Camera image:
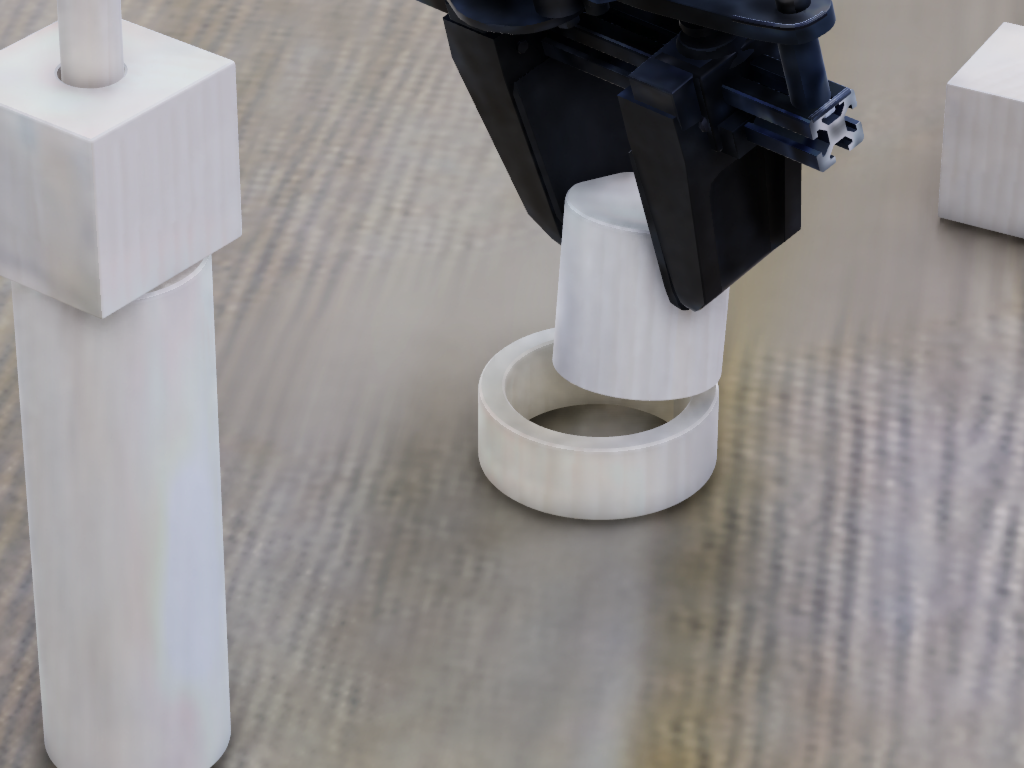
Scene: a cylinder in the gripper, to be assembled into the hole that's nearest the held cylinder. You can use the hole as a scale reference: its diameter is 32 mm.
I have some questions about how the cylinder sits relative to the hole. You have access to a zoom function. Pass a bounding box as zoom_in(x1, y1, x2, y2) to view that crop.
zoom_in(450, 130, 890, 570)
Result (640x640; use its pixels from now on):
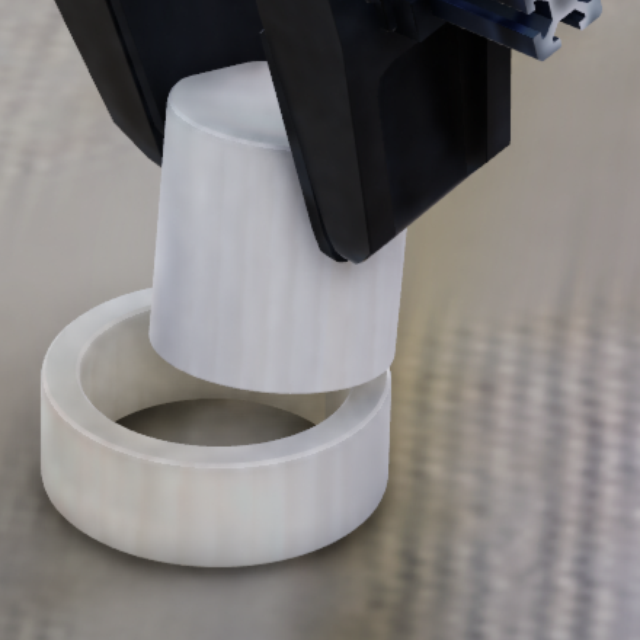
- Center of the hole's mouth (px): (216, 369)
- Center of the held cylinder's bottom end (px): (271, 345)
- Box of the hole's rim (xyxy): [79, 297, 353, 443]
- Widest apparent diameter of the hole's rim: 275 px
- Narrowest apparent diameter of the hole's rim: 146 px
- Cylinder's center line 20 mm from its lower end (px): (285, 188)
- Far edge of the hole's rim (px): (218, 297)
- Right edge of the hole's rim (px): (354, 372)
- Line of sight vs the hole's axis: 57.8°
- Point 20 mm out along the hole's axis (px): (218, 225)
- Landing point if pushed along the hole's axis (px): (270, 377)
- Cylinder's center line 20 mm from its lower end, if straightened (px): (274, 200)
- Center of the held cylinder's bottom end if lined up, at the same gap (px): (216, 337)

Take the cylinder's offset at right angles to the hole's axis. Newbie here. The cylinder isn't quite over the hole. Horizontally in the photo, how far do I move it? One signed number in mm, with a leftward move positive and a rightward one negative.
+7 mm

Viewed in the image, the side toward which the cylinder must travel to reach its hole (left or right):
Left

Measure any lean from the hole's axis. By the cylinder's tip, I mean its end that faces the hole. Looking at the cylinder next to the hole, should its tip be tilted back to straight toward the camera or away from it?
Its tip should be tilted back away from the camera.

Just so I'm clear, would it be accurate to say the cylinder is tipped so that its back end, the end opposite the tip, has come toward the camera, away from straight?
No

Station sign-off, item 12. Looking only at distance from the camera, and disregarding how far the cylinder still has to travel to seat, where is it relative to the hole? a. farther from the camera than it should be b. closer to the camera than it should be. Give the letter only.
b

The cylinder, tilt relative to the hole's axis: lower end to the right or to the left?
Left

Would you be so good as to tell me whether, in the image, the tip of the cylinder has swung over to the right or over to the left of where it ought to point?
It has swung 3.5° over to the left.
